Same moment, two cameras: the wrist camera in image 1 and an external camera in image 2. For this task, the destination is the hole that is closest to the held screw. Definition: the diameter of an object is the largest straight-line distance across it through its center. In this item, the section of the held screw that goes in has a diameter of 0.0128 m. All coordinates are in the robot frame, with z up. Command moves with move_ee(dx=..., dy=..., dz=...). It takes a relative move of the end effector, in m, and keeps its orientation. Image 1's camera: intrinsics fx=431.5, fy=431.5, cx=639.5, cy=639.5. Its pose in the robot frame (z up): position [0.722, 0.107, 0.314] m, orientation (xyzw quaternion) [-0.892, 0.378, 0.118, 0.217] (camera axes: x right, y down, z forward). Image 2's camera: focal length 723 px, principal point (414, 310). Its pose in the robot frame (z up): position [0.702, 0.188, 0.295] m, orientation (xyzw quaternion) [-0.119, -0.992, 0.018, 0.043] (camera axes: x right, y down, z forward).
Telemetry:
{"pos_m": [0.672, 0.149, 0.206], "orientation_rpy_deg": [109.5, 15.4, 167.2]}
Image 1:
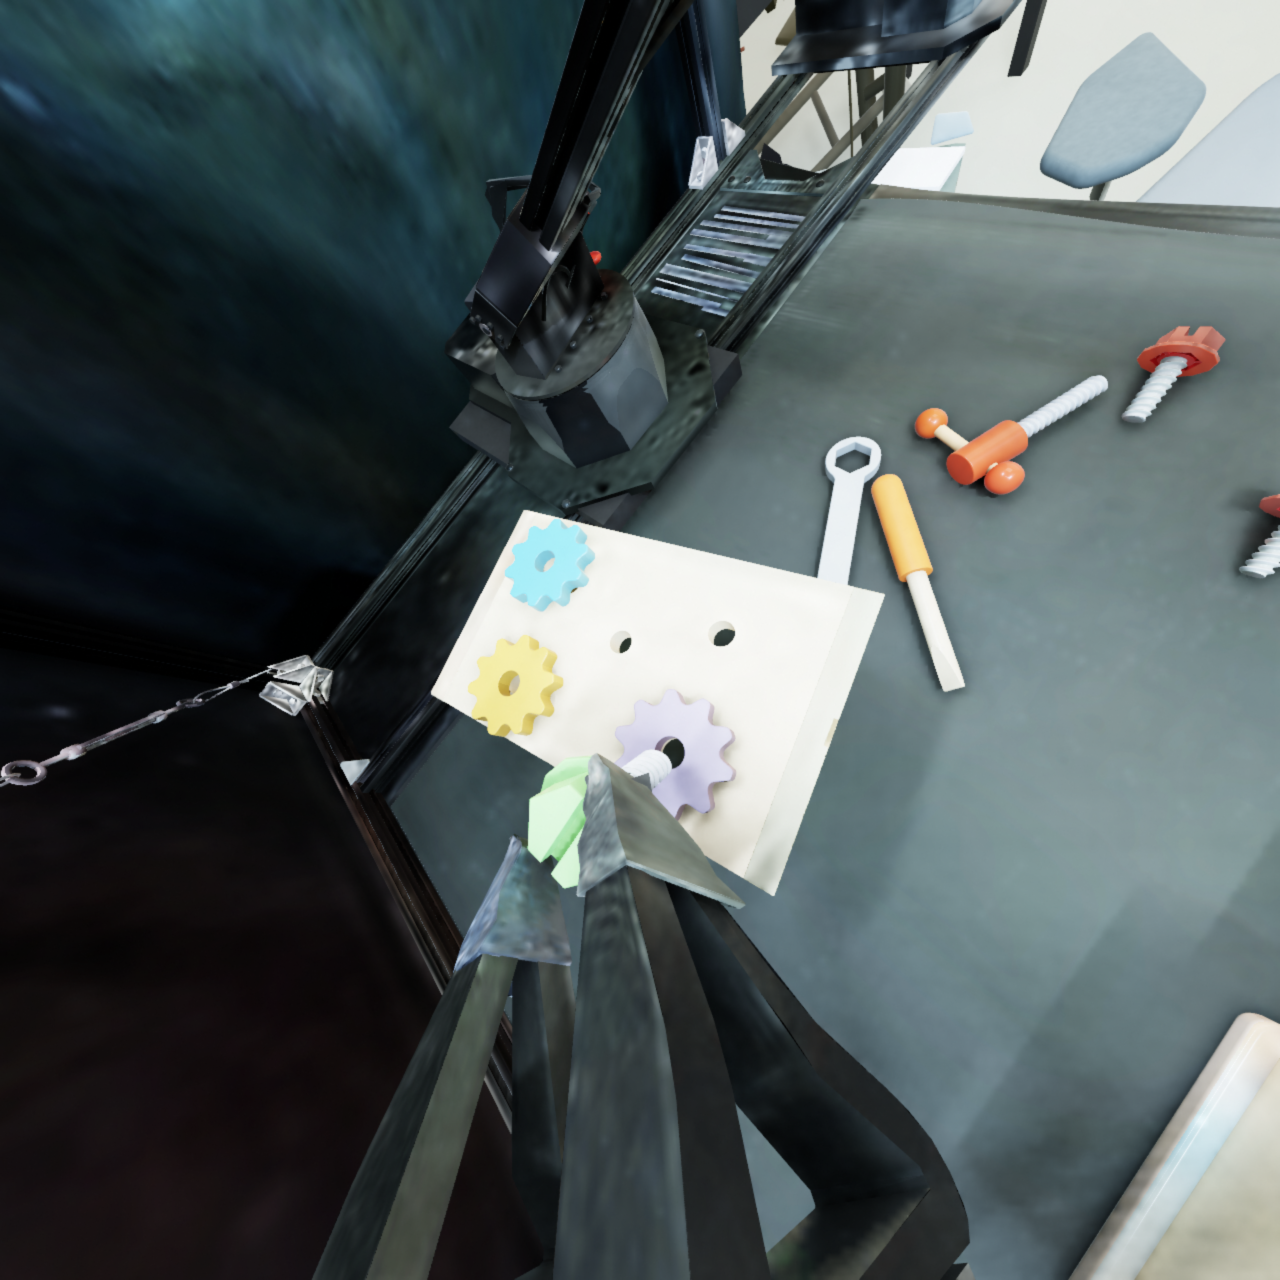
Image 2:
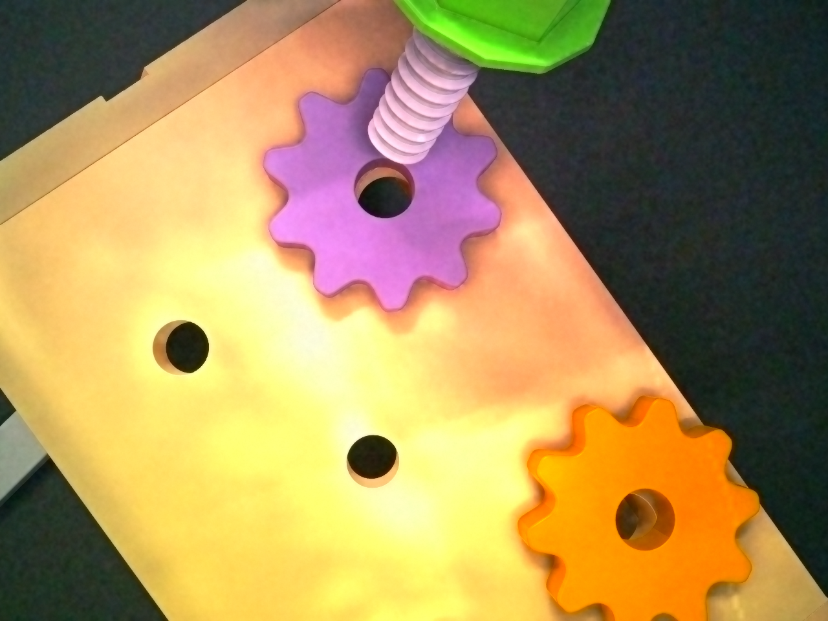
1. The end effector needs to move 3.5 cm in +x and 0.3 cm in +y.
move_ee(dx=0.035, dy=0.003, dz=0.000)
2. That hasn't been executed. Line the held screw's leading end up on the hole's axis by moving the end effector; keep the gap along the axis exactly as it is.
move_ee(dx=0.002, dy=0.005, dz=0.000)
